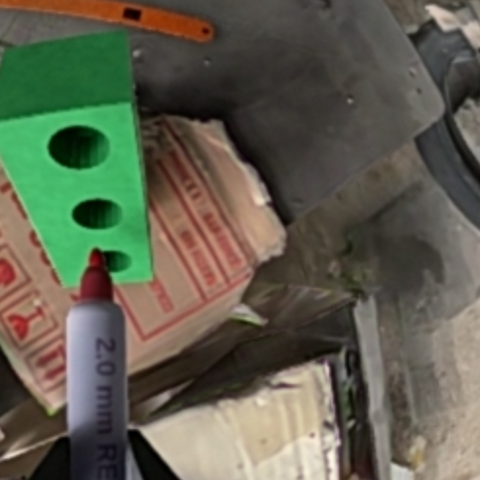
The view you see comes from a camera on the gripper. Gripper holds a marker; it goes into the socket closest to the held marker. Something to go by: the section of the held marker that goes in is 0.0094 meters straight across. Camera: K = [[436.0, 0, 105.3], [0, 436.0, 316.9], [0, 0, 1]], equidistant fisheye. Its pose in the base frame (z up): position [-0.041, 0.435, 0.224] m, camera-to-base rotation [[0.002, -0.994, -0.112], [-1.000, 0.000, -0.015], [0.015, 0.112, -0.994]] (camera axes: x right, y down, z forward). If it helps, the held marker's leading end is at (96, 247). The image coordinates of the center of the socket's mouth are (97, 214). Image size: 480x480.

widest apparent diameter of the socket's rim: 52 px
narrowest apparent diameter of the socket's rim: 31 px
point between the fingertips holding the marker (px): (98, 451)
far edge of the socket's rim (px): (97, 229)
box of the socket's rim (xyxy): [71, 198, 123, 229]
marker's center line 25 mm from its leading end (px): (96, 336)
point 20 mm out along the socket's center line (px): (97, 275)
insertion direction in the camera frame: [-0.01, -0.92, 0.40]
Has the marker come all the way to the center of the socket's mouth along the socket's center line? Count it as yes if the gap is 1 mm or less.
no
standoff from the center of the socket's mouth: 10.0 mm
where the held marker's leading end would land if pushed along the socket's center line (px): (96, 218)
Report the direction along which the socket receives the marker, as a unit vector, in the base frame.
[0.87, 0.00, -0.50]
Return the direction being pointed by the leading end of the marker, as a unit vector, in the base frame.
[0.97, 0.01, -0.25]
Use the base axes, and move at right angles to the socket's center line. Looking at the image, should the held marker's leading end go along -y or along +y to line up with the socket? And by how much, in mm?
-y, 0.4 mm
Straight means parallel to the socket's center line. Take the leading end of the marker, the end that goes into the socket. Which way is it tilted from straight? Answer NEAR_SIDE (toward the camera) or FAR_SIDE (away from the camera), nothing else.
NEAR_SIDE
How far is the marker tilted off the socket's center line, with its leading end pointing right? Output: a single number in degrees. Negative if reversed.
-1
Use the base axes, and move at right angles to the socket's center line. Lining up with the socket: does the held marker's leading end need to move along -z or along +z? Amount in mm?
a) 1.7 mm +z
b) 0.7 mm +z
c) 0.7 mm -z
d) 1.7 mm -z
a
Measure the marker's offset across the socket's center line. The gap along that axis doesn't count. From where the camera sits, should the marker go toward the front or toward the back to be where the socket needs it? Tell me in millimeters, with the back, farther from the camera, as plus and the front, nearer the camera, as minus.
-1.9 mm
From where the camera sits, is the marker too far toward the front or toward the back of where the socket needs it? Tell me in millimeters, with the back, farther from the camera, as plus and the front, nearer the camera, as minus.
+1.9 mm
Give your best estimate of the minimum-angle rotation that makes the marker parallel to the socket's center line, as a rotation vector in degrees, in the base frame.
[0, 15, -1]
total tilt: 15 degrees
